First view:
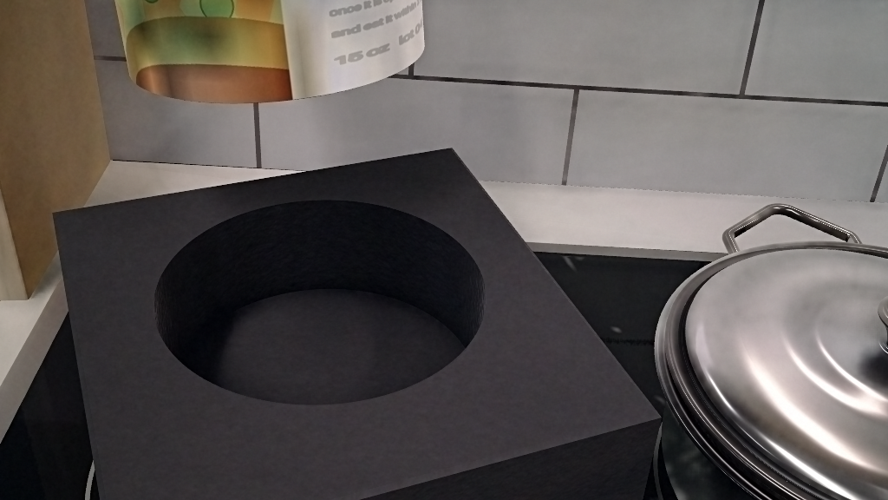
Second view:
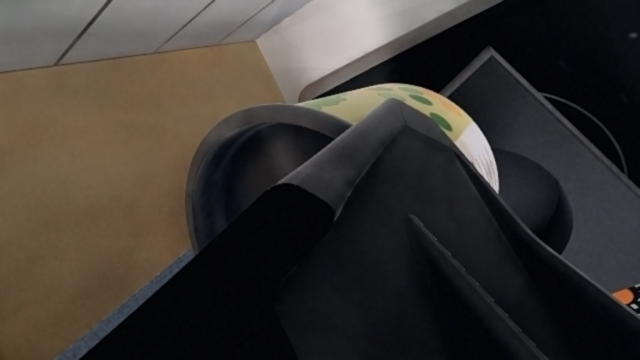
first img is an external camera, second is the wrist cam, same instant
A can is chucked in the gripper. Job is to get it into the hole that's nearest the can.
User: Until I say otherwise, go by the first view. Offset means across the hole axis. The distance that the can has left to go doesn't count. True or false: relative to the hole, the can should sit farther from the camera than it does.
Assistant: False

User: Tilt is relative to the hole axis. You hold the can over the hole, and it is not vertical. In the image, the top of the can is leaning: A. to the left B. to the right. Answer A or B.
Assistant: A

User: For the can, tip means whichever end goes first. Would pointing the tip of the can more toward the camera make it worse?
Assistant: Yes

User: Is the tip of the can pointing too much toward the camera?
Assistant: Yes

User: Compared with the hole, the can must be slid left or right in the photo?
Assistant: Right
